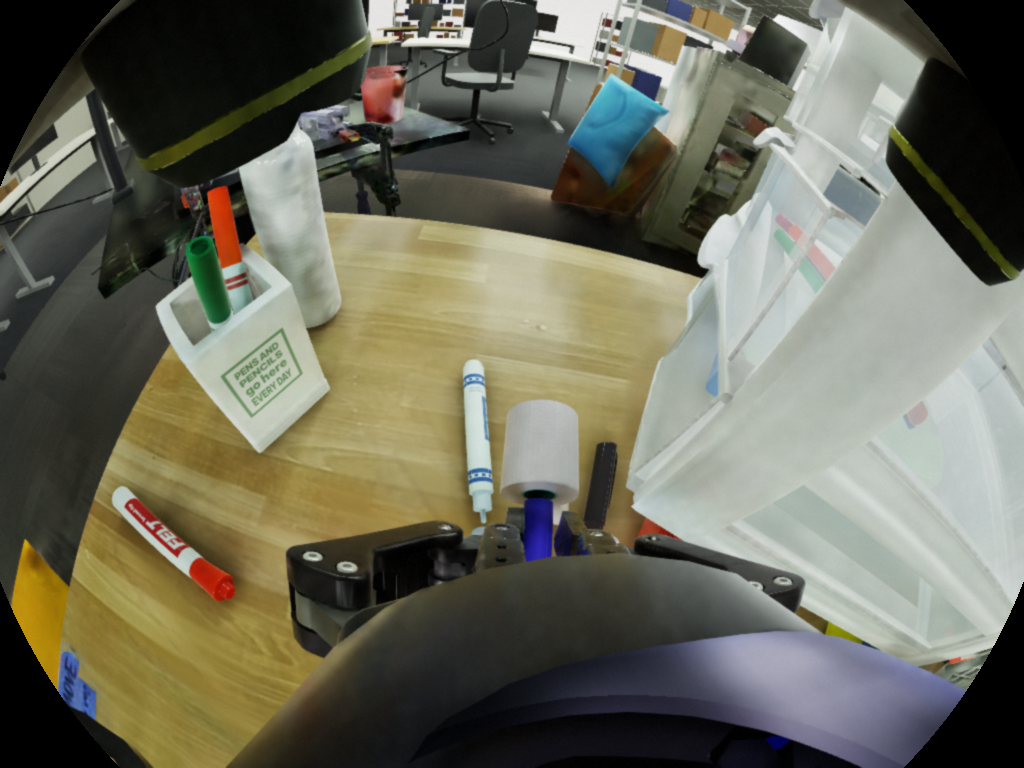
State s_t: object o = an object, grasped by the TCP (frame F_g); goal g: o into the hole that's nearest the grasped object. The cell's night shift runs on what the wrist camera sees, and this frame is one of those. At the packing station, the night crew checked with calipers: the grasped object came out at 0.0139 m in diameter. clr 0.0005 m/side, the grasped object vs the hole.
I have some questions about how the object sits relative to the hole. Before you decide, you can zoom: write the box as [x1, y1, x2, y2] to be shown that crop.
[460, 460, 580, 580]
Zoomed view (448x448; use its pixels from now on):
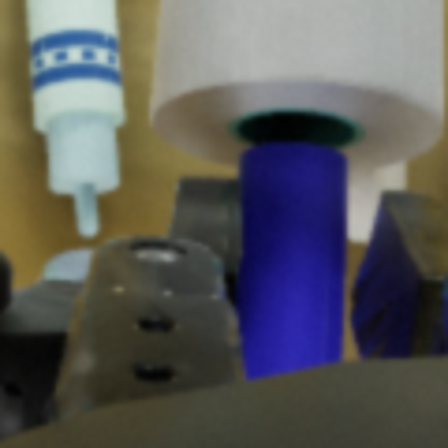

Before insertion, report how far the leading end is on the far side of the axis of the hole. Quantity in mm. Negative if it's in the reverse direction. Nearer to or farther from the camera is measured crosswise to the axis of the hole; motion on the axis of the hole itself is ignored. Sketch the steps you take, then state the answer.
Leading end at (293, 158), hole at (296, 131)
Gap along the axis ≈ 2.4 mm
Pushed straight in, it lands at (294, 140)
Its miss has a component of 8.7 px away from the camera
Scale that way ≈ 2.55 px/mm
Offset = 8.7 / 2.55 = 3.4 mm
Answer: 3.4

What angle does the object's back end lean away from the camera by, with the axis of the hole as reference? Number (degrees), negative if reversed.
0

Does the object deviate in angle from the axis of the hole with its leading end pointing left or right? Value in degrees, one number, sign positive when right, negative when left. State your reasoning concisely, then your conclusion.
Leading end at (293, 158)
20 mm back along its center line: (285, 313)
If it were straight, that would be at (285, 313)
The difference has a component of 0.2 px right
At about 8.37 px/mm, that's 0.2 / 8.37 = 0.0 mm
Its back end leans asin(0.0 / 20) = 0° that way
Answer: 0
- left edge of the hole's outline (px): (236, 129)
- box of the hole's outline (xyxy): [236, 111, 356, 150]
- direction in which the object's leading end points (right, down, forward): [0.07, -0.81, 0.58]
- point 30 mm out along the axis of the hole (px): (283, 370)
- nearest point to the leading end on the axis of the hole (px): (295, 150)
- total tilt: 0°
